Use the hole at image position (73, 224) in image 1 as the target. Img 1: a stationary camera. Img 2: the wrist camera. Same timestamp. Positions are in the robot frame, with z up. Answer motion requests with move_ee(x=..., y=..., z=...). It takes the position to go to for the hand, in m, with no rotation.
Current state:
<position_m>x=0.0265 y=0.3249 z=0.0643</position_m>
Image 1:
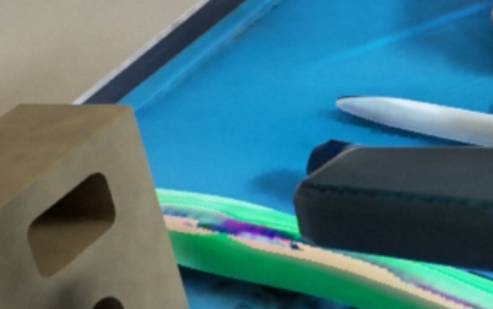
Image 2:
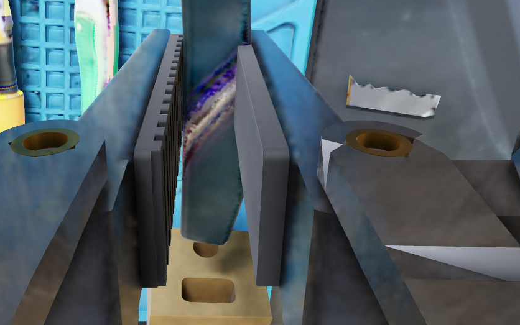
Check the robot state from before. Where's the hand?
x=0.0265 y=0.3249 z=0.0643
